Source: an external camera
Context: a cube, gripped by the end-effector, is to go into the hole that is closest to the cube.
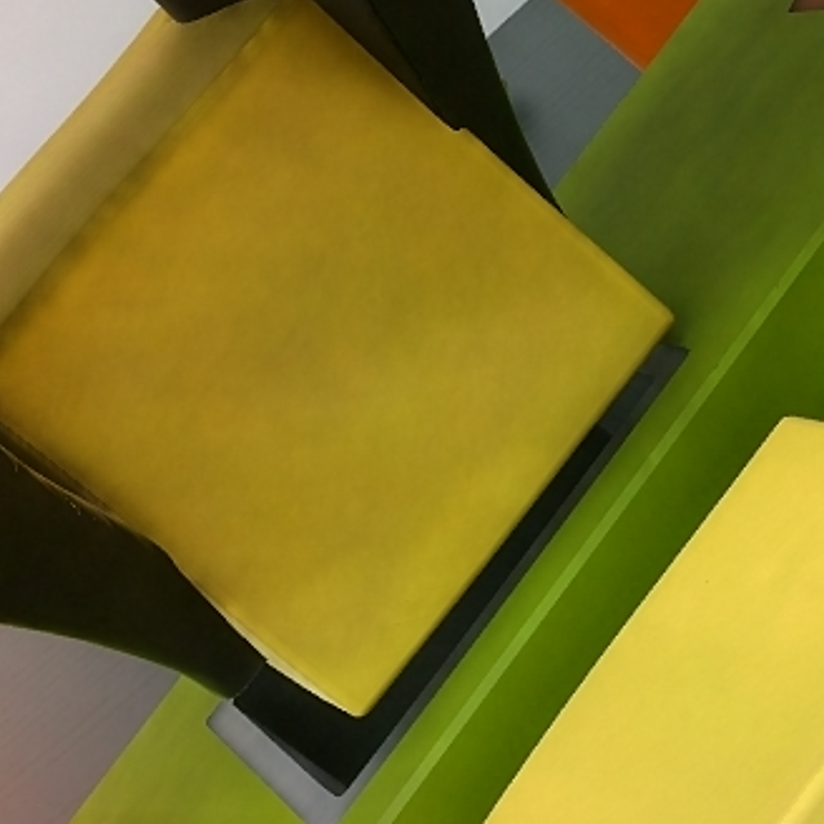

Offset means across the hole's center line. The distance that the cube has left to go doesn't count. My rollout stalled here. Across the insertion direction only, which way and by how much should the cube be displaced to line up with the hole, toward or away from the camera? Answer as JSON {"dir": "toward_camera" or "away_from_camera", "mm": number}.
{"dir": "away_from_camera", "mm": 2}

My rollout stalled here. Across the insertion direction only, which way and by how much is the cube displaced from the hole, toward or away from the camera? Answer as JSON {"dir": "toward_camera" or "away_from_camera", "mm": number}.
{"dir": "toward_camera", "mm": 2}

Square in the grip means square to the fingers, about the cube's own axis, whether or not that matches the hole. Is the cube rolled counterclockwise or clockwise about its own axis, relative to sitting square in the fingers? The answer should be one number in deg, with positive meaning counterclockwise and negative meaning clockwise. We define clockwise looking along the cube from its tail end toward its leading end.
-2

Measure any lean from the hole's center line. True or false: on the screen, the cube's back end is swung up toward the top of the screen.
True

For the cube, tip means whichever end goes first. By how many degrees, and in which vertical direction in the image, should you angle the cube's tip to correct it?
2° up

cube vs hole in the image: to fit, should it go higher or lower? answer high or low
low

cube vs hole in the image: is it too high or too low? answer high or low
high

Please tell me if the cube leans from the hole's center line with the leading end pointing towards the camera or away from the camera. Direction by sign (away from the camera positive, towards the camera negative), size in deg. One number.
+4

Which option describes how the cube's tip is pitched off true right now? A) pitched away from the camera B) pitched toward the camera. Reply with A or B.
A

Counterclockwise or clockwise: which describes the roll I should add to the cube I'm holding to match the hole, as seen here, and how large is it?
Clockwise, 2°.

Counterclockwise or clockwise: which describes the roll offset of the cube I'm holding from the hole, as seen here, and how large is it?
Counterclockwise, 2°.
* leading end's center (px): (438, 485)
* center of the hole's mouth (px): (430, 550)
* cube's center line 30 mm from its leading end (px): (122, 212)
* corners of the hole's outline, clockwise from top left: (506, 338), (657, 376), (339, 802), (229, 702)
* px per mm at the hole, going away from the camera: 4.2
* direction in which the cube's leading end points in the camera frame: [0.67, 0.64, 0.37]
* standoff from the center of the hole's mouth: 3 mm
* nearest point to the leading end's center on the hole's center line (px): (397, 525)
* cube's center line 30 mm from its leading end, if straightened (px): (105, 224)
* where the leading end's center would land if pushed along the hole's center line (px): (471, 511)
